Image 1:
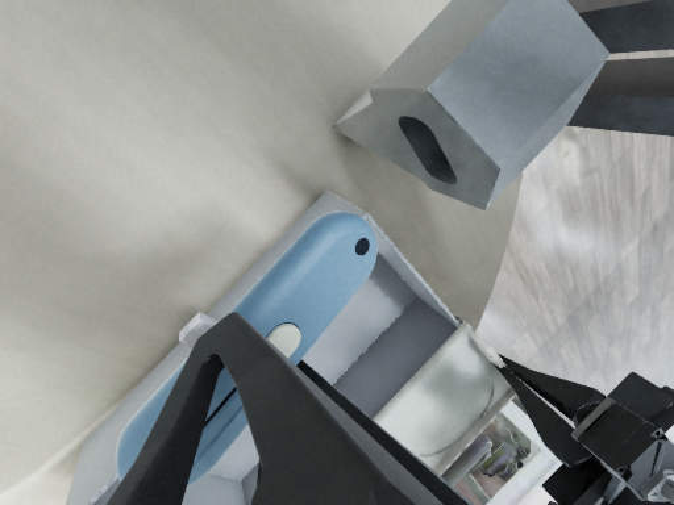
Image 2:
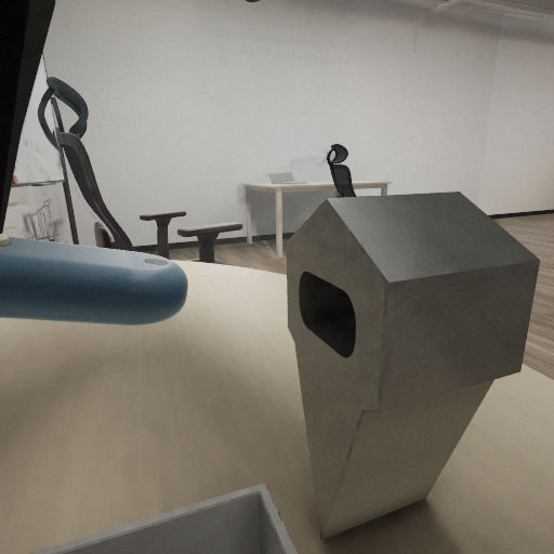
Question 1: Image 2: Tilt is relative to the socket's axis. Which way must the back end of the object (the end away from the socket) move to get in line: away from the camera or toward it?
Toward it
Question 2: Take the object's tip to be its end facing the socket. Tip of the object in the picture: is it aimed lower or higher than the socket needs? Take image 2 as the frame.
lower
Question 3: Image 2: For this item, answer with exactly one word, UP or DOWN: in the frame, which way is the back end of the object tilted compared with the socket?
UP
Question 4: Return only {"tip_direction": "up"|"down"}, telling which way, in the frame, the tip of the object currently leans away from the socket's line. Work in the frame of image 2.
{"tip_direction": "down"}
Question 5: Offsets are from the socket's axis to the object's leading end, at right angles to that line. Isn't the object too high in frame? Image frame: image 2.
Yes
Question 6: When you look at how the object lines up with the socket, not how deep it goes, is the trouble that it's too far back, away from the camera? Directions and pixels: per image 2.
Yes
